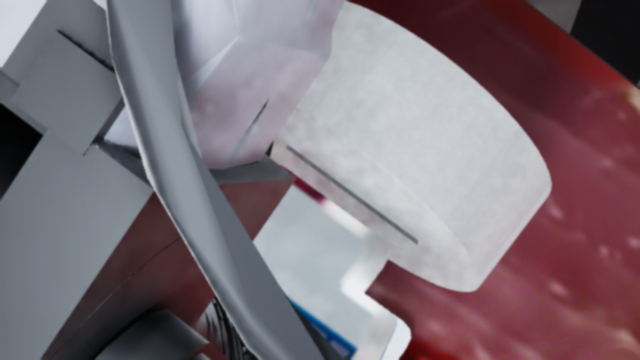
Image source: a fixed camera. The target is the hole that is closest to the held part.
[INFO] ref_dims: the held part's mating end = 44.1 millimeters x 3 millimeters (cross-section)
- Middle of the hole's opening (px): (351, 193)
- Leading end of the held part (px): (332, 202)
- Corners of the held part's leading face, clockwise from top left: (274, 159), (390, 243), (390, 245), (275, 162)
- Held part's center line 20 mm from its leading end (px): (288, 259)
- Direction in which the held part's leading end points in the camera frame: [0.60, -0.79, 0.12]
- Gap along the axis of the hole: 5.3 mm
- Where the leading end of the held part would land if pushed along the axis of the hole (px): (344, 187)
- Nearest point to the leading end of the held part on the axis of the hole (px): (339, 208)
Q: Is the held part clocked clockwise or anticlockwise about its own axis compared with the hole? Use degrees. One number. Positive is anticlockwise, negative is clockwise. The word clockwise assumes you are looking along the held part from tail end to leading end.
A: 2
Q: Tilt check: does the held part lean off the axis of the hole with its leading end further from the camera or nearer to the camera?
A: Nearer
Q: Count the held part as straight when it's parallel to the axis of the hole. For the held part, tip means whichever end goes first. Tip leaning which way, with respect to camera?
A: Toward the camera.
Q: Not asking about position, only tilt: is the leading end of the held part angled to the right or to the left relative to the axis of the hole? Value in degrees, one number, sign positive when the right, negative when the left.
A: -1
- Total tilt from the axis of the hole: 6°
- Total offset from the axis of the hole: 2.7 mm
